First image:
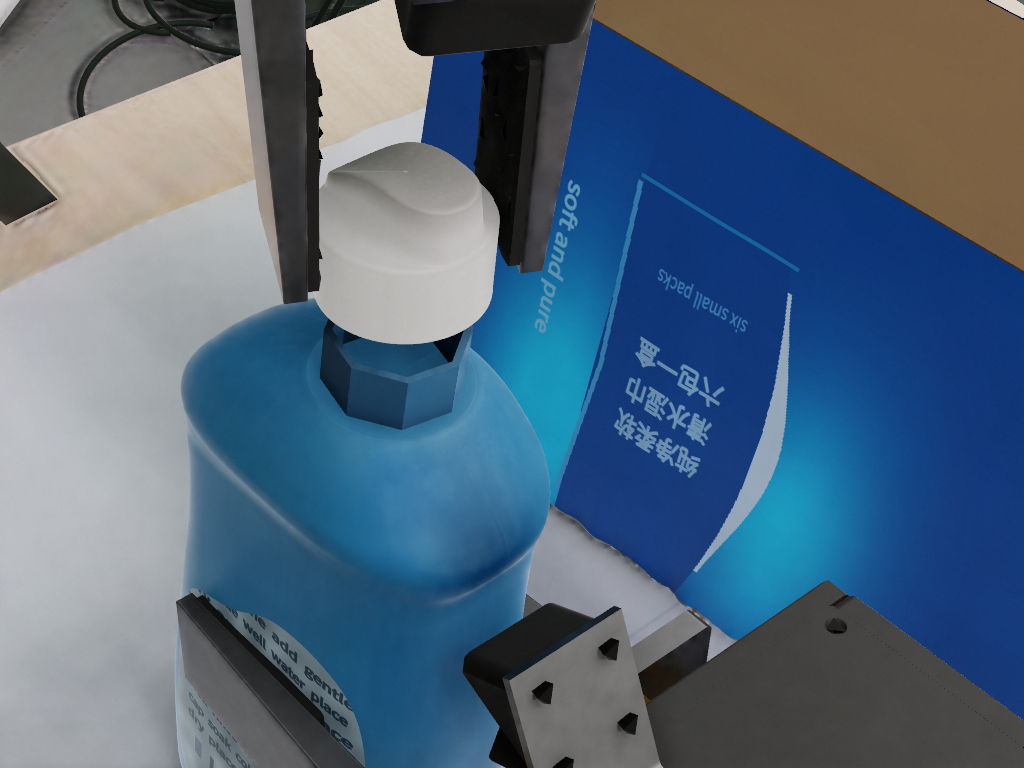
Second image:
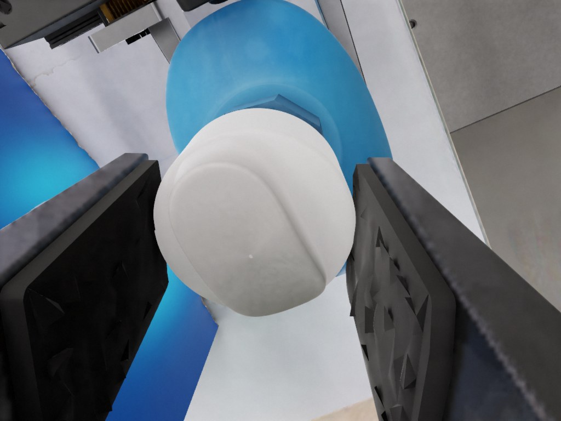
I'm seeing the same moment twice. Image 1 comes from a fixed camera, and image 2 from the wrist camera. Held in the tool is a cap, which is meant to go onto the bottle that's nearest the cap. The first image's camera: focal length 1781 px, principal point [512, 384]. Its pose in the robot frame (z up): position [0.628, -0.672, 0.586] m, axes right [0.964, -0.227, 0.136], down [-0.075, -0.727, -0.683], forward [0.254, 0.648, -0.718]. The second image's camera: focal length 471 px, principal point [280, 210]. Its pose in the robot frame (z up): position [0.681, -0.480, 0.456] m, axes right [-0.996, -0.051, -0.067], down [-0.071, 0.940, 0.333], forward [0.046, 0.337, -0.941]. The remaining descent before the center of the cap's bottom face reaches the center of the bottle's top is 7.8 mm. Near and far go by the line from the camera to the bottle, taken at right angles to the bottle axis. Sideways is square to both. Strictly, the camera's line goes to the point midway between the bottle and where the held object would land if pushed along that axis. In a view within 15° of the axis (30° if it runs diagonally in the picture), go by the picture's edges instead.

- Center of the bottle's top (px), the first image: [399, 327]
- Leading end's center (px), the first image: [403, 285]
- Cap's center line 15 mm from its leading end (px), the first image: [404, 216]
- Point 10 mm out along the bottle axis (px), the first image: [404, 287]
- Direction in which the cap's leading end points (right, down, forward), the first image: [-0.06, 0.74, 0.67]
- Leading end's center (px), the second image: [259, 191]
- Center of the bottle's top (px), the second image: [266, 167]
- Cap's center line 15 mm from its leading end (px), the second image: [254, 226]
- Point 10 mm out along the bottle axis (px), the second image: [261, 180]
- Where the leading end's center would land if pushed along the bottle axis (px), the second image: [263, 180]
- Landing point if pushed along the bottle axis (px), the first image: [399, 316]
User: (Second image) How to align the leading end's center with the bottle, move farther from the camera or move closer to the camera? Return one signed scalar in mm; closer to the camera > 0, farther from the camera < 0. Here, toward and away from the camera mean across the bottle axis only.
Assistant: 2.8
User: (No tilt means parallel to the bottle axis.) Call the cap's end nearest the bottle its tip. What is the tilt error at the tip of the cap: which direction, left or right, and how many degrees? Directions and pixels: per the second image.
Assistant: Left, 5°
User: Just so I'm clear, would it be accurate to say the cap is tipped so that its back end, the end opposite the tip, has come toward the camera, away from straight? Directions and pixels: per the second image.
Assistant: No
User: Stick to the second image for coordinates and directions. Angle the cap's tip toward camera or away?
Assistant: away
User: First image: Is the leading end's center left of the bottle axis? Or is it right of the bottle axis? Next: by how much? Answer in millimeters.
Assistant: 0.3 mm left
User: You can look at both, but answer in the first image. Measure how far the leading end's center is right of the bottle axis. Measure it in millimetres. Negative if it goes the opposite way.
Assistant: -0.3
